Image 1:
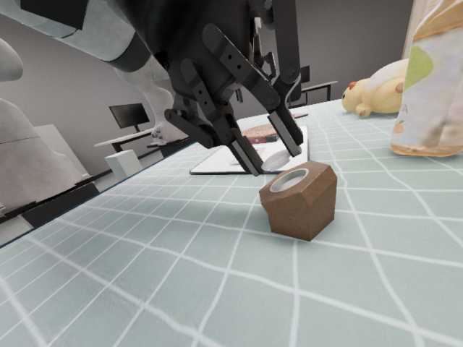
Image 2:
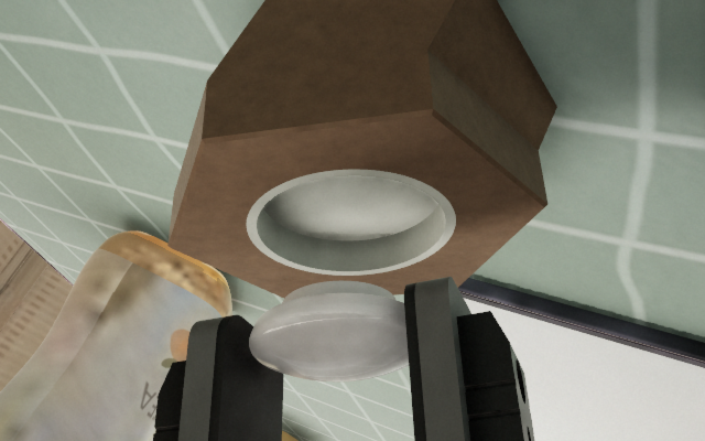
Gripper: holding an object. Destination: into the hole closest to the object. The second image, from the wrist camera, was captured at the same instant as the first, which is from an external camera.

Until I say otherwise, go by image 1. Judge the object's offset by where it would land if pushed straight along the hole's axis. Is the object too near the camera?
Yes

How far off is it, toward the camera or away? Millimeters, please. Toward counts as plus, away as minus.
+2.7 mm

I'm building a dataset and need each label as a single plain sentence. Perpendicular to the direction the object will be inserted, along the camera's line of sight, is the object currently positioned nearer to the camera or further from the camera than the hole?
It is positioned nearer to the camera.

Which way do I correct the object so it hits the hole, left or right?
left

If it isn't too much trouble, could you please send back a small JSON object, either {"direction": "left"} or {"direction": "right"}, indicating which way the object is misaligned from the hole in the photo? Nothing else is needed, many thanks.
{"direction": "right"}
